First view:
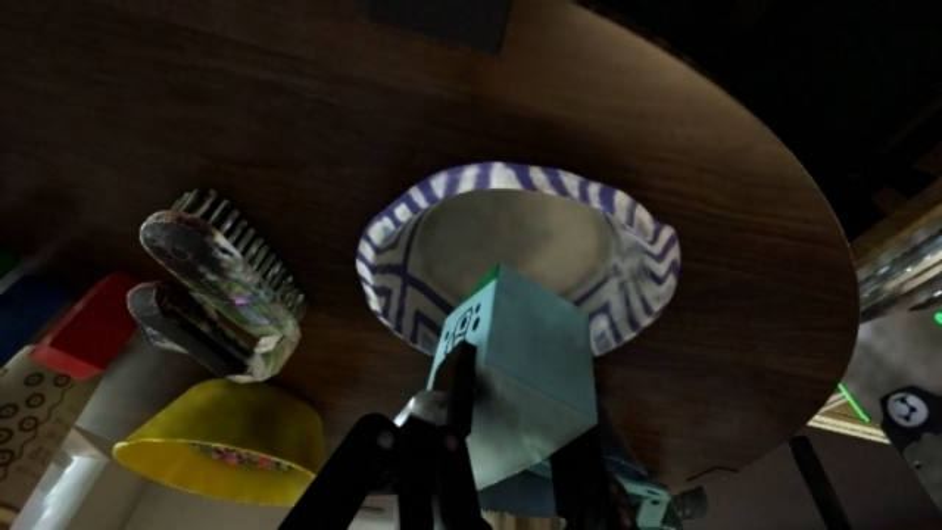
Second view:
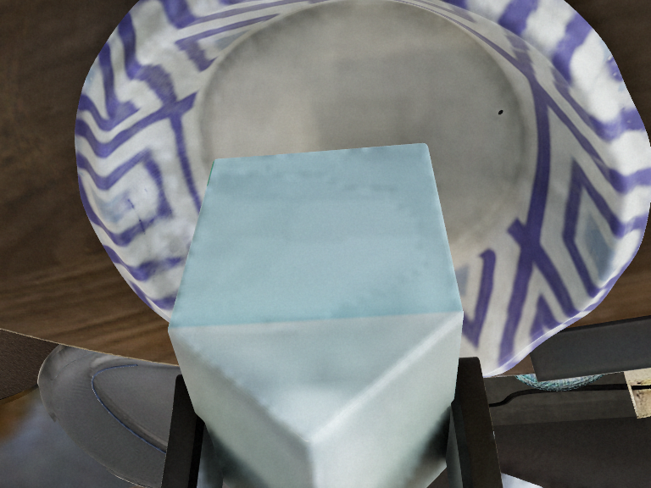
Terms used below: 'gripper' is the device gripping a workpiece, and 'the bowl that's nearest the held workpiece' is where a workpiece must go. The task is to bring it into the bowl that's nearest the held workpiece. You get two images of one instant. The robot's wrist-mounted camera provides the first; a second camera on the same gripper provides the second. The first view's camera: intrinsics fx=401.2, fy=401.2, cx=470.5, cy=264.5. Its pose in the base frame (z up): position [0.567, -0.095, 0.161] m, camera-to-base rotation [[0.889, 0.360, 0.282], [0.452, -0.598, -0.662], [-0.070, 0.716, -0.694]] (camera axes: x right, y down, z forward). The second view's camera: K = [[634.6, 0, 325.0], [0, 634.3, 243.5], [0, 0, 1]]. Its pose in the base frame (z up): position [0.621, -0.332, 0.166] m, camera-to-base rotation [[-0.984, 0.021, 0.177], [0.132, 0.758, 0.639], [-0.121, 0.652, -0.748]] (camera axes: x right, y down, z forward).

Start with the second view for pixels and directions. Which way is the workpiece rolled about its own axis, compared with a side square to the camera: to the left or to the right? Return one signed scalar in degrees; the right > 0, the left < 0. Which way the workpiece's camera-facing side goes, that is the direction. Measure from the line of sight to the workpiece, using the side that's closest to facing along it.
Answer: -5.4
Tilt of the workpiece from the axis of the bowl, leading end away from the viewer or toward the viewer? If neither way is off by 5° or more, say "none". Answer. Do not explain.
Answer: none
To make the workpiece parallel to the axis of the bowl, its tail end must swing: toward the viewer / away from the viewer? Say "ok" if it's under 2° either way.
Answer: ok
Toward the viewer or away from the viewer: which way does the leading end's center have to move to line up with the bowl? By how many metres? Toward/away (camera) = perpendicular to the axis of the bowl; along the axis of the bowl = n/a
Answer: away, 0.0045 m
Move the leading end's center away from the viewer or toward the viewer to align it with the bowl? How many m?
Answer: away, 0.0045 m
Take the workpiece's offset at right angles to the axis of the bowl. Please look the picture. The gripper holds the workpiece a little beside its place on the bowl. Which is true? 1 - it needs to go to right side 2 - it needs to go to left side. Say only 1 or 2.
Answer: 1
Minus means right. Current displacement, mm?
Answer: 4.9 mm
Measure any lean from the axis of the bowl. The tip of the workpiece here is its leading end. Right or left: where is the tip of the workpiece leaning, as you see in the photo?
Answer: left
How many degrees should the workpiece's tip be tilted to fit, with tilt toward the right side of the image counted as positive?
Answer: 6.1°
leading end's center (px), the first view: (513, 314)
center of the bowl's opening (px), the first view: (512, 297)
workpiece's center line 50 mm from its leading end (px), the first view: (502, 410)
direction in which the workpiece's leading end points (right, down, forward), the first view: [0.16, -0.67, 0.73]
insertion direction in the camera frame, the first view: [0.07, -0.72, 0.69]
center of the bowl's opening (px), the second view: (347, 235)
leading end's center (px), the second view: (328, 232)
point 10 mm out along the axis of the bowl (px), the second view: (343, 260)
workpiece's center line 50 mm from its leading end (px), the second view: (326, 392)
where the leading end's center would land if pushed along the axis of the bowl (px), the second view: (331, 220)
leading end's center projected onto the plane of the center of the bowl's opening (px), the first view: (513, 306)
